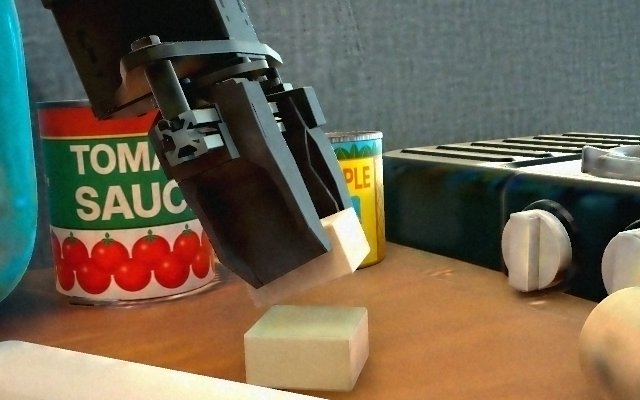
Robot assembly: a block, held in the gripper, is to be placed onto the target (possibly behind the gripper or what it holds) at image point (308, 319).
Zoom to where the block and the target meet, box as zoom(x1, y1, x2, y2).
zoom(160, 130, 430, 400)
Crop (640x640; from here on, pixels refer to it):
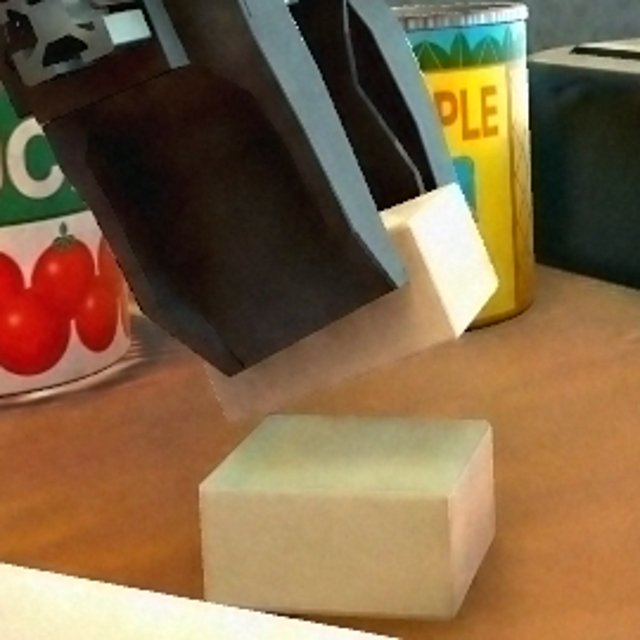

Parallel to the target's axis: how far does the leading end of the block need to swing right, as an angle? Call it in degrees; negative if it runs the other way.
-20

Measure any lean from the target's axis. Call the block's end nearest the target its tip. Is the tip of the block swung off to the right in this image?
Yes.

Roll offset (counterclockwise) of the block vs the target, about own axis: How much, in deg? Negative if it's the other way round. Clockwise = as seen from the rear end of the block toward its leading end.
1

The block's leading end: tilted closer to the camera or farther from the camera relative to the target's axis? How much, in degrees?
6 degrees closer

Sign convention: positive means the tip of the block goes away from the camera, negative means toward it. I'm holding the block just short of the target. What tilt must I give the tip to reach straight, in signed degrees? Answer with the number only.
6

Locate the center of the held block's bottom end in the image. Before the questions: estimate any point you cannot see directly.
(372, 353)

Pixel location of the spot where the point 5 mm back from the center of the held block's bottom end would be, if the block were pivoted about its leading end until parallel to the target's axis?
(370, 313)

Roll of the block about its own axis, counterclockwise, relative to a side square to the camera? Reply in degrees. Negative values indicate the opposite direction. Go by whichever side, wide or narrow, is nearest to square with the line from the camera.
-17

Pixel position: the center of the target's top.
(350, 449)

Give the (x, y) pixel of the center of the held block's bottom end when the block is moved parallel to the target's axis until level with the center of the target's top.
(375, 444)

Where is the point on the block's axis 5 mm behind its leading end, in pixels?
(355, 316)

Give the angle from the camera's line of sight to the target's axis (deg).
73

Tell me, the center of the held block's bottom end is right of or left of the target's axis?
Right

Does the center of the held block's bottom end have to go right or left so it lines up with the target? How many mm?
3 mm left

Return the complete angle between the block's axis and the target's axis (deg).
21
